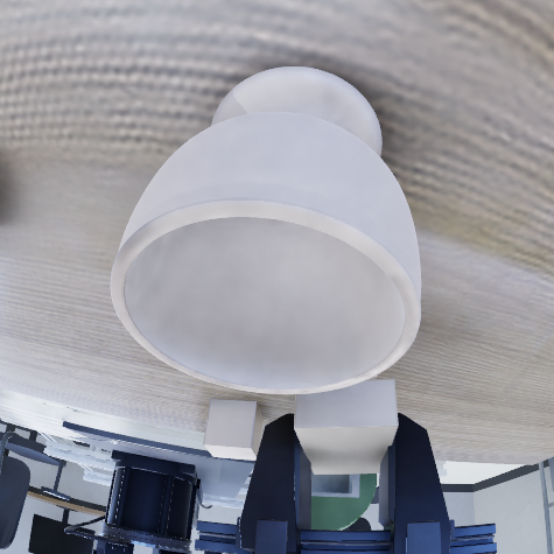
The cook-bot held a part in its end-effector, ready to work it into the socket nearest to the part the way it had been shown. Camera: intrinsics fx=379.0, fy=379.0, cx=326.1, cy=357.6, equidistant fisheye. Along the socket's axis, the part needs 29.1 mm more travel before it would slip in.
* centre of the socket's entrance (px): [321, 476]
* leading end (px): [347, 457]
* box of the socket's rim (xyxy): [289, 459, 352, 493]
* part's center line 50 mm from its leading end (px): [345, 415]
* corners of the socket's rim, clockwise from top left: [291, 459], [352, 461], [352, 493], [289, 490]
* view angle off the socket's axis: 12°
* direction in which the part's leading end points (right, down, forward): [0.07, 0.50, 0.86]
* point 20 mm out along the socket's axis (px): [321, 467]
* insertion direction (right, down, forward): [-0.02, 0.50, 0.87]
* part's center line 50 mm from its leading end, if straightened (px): [360, 416]
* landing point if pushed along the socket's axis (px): [343, 472]
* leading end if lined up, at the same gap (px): [322, 462]

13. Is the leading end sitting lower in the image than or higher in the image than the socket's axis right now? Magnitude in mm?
higher, 2.2 mm

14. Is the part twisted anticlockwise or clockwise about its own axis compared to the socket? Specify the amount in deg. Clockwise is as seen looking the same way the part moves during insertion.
anticlockwise, 2°

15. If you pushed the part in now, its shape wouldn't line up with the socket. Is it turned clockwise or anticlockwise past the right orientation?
It's turned anticlockwise past it.

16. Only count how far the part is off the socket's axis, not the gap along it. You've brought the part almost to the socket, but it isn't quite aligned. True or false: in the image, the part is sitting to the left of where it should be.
False

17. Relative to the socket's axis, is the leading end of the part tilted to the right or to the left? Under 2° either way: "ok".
right

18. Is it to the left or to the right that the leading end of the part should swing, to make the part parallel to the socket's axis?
left
